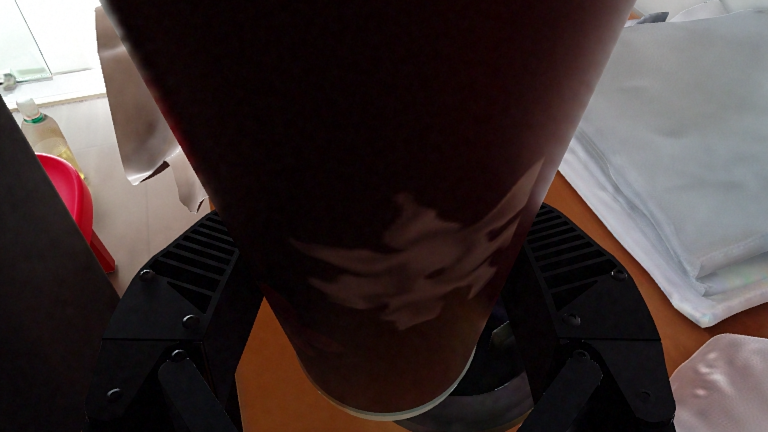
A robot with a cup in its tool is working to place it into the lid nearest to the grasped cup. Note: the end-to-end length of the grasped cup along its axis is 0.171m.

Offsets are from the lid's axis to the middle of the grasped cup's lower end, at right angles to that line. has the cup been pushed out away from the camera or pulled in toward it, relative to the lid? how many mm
pulled in toward the camera, 19.8 mm
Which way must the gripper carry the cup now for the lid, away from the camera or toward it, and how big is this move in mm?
Away from the camera, 19.8 mm.
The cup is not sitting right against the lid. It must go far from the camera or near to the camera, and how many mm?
Far from the camera, by 19.8 mm.
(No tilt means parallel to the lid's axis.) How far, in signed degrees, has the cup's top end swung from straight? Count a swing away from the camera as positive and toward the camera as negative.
-7.7°
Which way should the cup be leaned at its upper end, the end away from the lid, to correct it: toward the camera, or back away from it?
Back away from it
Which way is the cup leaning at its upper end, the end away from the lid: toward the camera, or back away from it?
Toward the camera
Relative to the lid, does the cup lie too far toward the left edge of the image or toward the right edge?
It lies too far toward the left edge.
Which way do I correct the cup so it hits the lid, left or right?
right
